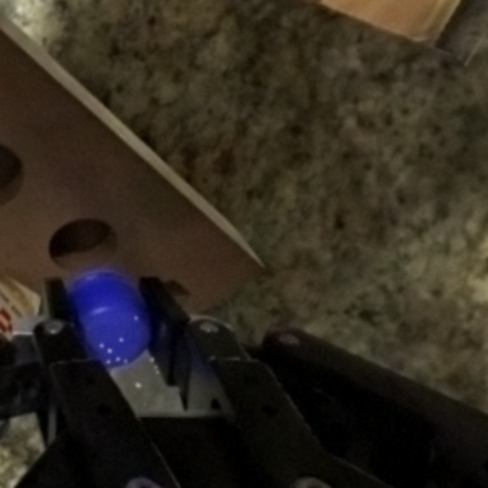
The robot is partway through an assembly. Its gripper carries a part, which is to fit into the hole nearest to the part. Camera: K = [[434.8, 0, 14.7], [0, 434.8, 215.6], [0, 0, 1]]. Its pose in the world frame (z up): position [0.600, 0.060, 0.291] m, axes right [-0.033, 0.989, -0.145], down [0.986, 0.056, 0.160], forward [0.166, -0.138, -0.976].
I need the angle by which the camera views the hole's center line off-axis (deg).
41 deg

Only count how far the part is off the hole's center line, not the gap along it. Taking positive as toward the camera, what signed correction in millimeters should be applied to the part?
-5.9 mm

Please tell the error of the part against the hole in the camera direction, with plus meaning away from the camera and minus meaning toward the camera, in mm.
-5.9 mm

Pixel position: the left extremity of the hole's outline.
[49, 255]

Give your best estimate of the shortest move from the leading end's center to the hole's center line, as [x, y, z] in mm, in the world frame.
[5.2, 0.8, -2.8]

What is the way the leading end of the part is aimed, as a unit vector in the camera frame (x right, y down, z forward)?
[0.00, -0.46, 0.89]

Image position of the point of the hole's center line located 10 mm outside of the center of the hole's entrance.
[87, 261]

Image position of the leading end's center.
[99, 298]

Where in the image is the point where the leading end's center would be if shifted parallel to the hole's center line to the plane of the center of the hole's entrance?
[82, 236]

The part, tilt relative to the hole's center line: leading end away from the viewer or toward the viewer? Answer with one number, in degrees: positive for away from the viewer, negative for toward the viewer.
+8

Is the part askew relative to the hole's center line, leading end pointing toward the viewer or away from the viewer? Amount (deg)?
away, 8 deg

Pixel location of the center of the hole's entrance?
[83, 246]

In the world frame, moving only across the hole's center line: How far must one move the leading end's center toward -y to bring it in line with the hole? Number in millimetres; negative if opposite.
-0.8

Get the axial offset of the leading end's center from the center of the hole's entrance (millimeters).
38.5 mm

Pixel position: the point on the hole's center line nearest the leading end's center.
[100, 309]

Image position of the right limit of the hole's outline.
[117, 238]

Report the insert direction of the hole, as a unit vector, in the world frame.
[-0.44, -0.18, -0.88]

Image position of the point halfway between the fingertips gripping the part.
[99, 300]

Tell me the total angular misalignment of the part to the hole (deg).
8 deg
